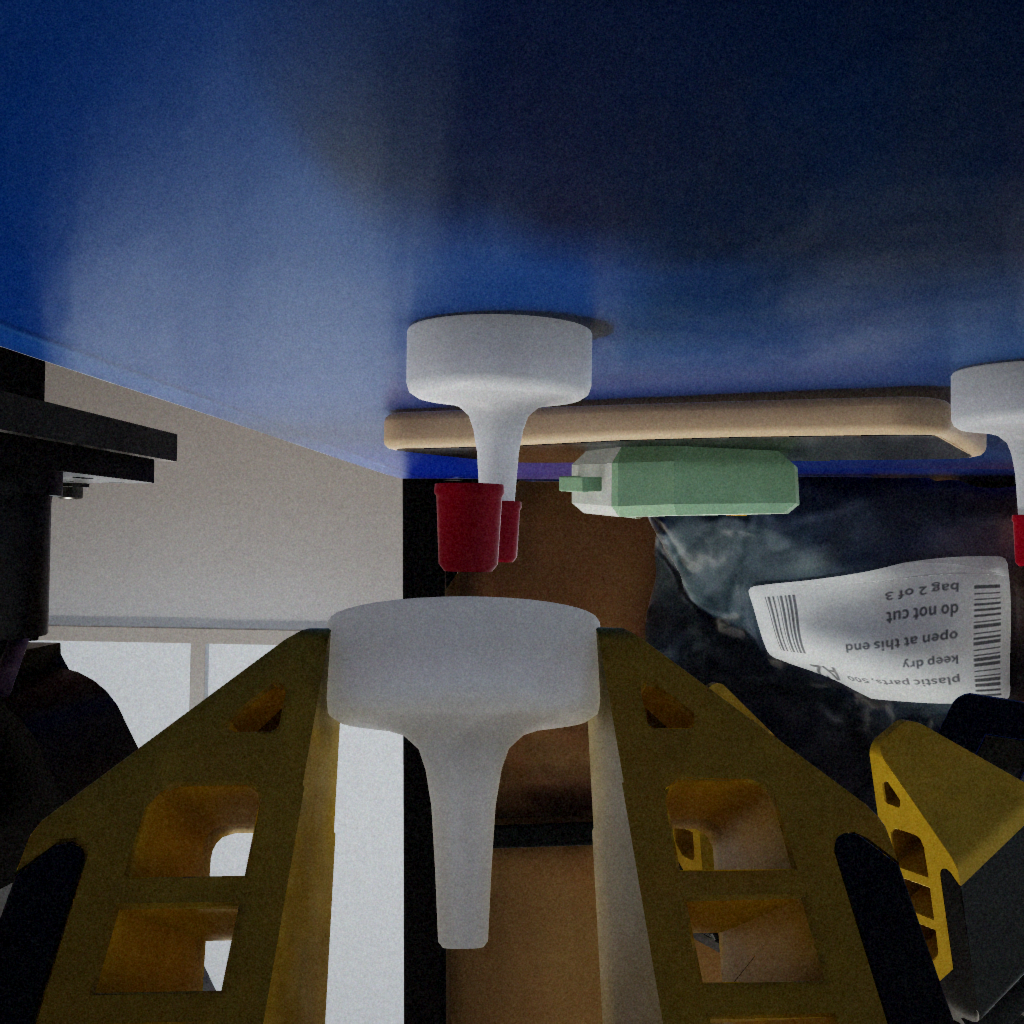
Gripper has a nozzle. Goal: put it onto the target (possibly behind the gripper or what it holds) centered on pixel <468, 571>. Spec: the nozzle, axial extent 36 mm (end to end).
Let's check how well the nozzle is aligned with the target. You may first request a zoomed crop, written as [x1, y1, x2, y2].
[220, 480, 620, 880]
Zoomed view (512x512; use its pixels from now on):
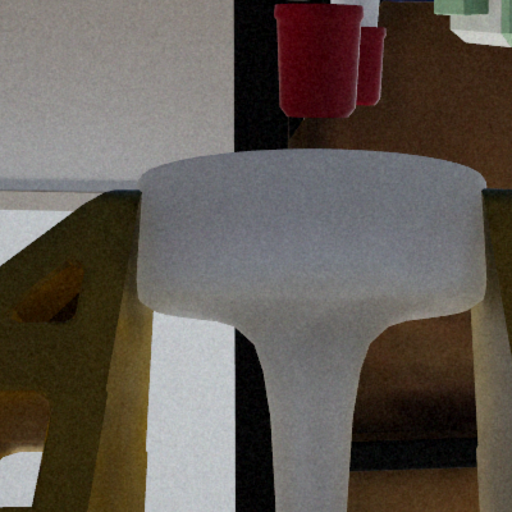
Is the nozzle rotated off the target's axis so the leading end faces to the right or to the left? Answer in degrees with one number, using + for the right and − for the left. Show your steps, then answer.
Leading end at [312, 183]
20 mm back along its center line: [311, 406]
If it were straight, that would be at [309, 400]
The difference has a component of 2.7 px to the right
At about 11.04 px/mm, that's 2.7 / 11.04 = 0.2 mm
Its rear end leans asin(0.2 / 20) = 1° that way, so its leading end points to the left
Answer: -1
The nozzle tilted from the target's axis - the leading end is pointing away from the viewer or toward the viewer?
Away
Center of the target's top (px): [317, 116]
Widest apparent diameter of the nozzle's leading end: 347 px
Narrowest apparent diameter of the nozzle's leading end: 64 px
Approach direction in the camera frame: [0.01, -1.00, 0.02]
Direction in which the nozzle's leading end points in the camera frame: [-0.01, -0.96, 0.28]
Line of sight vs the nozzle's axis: 80°
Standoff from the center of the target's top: 6.2 mm
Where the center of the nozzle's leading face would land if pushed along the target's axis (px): [313, 117]
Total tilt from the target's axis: 15°
